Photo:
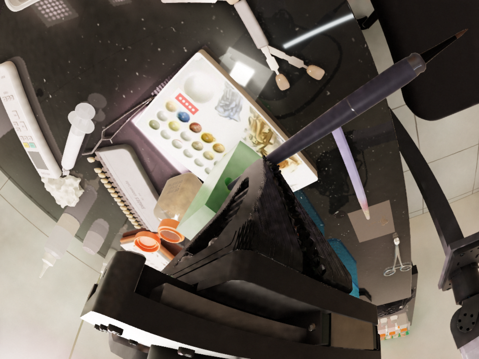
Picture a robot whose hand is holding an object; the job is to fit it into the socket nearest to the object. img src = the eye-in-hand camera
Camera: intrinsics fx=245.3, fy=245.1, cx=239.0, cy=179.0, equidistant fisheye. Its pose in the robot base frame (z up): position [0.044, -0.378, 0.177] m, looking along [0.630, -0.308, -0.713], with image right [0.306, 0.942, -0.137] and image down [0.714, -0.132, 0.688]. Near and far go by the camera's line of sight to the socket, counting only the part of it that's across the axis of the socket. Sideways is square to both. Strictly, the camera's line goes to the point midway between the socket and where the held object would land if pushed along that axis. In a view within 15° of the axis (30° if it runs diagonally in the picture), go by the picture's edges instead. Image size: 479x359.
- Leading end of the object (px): (229, 188)
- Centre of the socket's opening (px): (230, 183)
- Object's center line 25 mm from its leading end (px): (252, 172)
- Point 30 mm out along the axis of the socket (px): (259, 158)
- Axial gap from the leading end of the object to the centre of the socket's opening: 0.6 mm
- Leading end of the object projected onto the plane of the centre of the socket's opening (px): (228, 188)
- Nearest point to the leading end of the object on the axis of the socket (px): (230, 182)
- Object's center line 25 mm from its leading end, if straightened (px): (253, 167)
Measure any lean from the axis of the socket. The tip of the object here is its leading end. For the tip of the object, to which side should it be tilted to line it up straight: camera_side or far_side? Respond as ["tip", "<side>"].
["tip", "camera_side"]
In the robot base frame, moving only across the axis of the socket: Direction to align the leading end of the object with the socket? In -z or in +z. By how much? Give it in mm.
5.1 mm -z
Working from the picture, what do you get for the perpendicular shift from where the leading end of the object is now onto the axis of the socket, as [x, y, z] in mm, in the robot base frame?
[0.3, 0.2, -5.1]
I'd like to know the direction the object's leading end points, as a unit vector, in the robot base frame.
[0.55, -0.82, -0.16]
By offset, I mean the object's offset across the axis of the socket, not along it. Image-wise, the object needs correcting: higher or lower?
Higher
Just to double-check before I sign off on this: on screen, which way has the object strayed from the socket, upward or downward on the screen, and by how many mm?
Downward, 1.9 mm
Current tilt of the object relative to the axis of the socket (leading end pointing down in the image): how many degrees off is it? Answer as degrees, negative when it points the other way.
-4.2
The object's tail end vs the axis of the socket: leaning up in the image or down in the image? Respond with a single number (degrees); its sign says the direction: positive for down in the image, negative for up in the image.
4.2
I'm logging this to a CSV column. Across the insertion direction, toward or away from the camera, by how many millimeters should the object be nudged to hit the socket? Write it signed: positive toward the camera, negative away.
-4.8
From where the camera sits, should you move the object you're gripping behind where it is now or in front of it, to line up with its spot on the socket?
Behind
